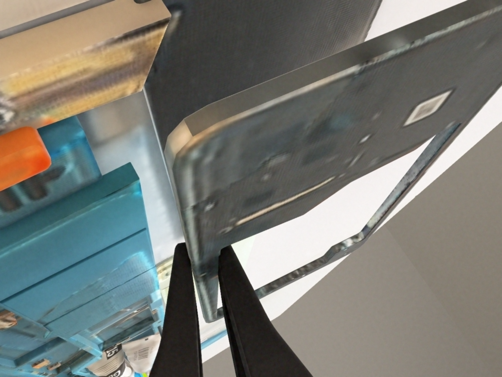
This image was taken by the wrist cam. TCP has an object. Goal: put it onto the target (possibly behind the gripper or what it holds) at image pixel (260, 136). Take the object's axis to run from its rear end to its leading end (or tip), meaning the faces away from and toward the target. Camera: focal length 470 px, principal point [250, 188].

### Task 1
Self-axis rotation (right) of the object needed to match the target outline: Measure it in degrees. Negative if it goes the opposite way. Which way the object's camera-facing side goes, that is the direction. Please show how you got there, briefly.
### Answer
Across its leading end, its midline runs from [192, 272] to [419, 164]
Matched to the target, that would run from [192, 272] to [420, 164]
So it's rolled about 0°
=> 0
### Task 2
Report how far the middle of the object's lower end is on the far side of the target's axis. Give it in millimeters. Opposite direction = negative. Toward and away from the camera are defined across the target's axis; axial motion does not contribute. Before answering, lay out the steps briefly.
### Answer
Leading end at [313, 215], target at [260, 136]
Gap along the axis ≈ 33.5 mm
Pushed straight on, it lands at [258, 133]
Its miss has a component of 3.1 px toward the camera
Scale that way ≈ 1.09 px/mm
Offset = 3.1 / 1.09 = 2.8 mm
=> -2.8
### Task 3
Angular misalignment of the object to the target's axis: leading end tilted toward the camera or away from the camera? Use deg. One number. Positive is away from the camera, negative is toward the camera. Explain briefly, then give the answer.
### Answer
If it were straight, the object would be seen about 80° from end-on
It's seen about 76° from end-on
Its rear end leans 80 - 76 = 4° toward the camera, so its leading end points away from the camera
=> 4
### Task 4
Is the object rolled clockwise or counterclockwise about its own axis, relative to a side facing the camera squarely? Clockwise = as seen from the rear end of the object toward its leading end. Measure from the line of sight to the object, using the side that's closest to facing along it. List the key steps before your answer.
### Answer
Across its leading end, its midline runs from [192, 272] to [419, 164]
Square to the camera, that would run from [201, 280] to [430, 146]
So it's rolled about 20° clockwise
=> Clockwise
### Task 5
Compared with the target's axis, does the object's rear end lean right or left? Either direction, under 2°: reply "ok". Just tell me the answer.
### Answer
Left
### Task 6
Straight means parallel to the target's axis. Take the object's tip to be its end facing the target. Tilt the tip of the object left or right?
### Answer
Left
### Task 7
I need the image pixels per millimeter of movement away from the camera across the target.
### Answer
1.1
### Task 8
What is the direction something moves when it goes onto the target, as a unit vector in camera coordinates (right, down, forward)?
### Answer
[-0.51, -0.81, 0.29]
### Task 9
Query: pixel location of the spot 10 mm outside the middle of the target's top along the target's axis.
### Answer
[275, 159]
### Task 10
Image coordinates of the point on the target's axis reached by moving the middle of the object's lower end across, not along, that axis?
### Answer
[313, 216]
